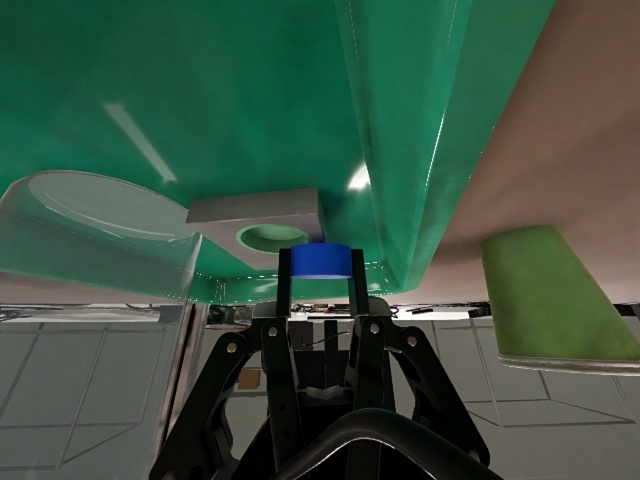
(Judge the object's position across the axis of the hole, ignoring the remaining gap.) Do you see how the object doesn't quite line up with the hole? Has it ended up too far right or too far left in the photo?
It's ended up too far right.
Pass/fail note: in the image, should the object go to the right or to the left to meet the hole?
To the left
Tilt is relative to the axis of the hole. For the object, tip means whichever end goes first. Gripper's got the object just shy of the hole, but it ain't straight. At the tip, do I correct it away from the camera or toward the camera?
Away
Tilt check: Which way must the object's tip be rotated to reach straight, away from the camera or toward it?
The tip must be rotated 10.3° away from the camera.
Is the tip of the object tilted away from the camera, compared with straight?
No
